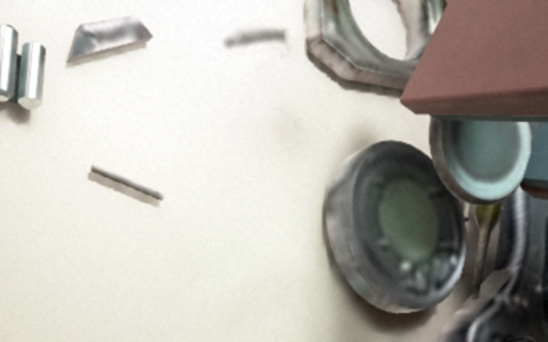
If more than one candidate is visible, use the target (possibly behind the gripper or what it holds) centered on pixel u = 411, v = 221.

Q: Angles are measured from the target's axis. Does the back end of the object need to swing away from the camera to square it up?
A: Yes
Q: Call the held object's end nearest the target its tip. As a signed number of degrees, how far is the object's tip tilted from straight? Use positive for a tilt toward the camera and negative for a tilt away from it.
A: -8°
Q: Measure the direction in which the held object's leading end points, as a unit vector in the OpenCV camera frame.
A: [-0.47, 0.01, 0.88]
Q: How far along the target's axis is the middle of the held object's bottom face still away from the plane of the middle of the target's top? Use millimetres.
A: 13 mm
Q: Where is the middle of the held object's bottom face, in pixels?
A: x=475, y=140
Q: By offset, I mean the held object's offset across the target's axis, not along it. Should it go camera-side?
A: Yes.
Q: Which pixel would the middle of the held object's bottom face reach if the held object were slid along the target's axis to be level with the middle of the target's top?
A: x=420, y=163
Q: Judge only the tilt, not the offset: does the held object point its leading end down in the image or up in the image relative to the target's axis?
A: Up
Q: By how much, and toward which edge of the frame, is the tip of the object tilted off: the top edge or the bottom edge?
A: 10° toward the top edge
